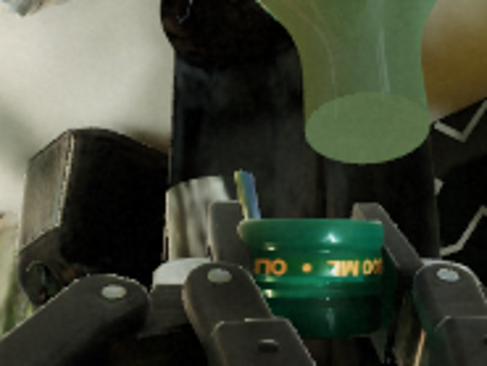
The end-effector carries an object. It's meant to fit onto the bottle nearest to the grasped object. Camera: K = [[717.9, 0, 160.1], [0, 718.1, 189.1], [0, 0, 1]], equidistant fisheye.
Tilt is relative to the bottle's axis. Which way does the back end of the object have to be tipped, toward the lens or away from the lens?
Toward the lens

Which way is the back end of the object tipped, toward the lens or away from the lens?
Away from the lens

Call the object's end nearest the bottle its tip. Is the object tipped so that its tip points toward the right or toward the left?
Its tip points toward the right.

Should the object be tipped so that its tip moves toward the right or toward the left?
Its tip should move toward the left.

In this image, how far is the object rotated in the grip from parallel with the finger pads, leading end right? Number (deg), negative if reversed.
0

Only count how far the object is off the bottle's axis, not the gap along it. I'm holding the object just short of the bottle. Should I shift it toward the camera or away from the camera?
I should shift it toward the camera.

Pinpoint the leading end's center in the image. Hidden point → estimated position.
[311, 220]

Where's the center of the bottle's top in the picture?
[367, 130]

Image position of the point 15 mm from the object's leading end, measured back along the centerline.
[309, 290]

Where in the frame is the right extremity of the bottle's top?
[430, 127]

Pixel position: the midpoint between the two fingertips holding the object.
[292, 239]

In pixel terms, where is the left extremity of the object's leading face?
[238, 219]

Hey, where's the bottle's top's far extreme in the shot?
[367, 163]

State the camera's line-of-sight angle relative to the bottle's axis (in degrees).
56

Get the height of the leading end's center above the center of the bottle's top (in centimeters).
1.1

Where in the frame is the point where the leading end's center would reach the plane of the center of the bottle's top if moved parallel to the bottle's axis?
[310, 175]
